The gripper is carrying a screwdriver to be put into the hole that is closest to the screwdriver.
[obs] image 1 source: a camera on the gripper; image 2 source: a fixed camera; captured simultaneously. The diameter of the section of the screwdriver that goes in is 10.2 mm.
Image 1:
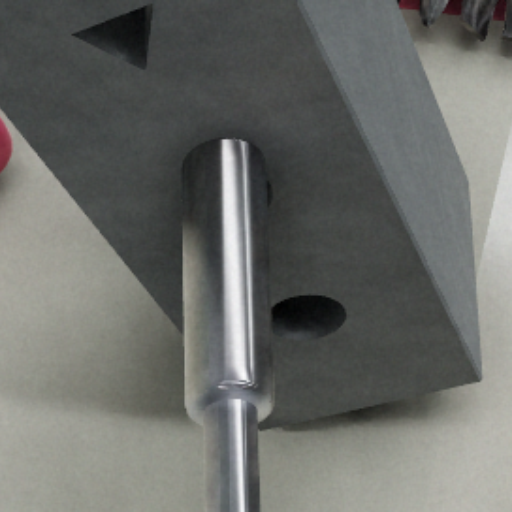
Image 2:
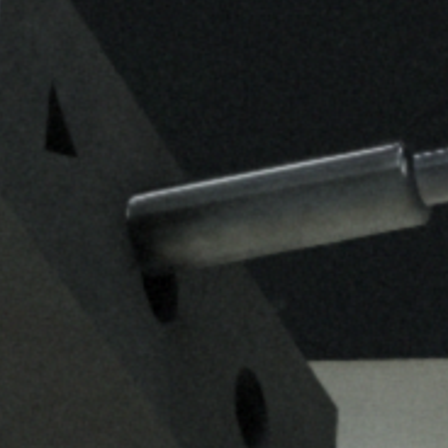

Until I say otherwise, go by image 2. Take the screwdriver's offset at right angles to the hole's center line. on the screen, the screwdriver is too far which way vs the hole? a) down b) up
b
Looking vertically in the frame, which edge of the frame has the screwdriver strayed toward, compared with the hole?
The top edge
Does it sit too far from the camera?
No.
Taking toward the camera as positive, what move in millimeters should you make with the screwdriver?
-3.6 mm
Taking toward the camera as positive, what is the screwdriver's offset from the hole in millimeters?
3.6 mm
